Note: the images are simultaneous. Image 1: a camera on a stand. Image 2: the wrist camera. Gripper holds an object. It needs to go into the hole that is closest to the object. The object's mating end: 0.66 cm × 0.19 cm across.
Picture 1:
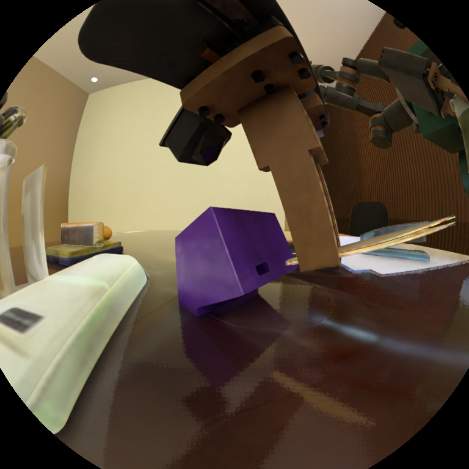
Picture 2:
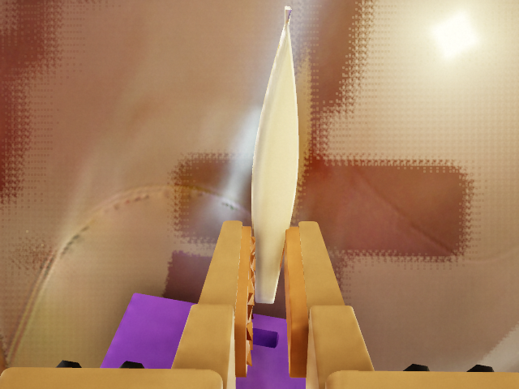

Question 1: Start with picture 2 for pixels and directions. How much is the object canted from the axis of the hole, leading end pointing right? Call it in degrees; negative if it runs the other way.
0

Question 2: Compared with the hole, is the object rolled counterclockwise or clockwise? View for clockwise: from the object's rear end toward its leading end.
counterclockwise

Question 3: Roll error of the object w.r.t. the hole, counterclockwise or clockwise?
counterclockwise

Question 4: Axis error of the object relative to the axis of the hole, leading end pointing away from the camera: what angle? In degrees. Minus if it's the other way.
-12

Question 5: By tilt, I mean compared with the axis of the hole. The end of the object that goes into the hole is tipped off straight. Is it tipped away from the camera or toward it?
toward

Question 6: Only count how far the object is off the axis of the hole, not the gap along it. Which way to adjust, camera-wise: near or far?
Near.
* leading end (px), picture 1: [287, 262]
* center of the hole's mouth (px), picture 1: [262, 268]
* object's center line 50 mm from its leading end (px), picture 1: [413, 232]
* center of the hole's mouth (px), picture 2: [259, 337]
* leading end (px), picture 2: [264, 301]
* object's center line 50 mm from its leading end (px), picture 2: [280, 105]
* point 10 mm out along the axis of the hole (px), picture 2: [261, 312]
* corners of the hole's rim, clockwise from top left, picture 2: [243, 326], [279, 332], [276, 348], [239, 341]
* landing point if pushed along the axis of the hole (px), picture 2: [261, 332]
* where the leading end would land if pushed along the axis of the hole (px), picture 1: [263, 272]

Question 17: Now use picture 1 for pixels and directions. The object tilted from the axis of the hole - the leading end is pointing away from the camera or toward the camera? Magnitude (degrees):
toward, 1 deg

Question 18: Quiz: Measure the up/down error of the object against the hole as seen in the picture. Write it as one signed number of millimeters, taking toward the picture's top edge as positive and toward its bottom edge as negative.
-1.6 mm
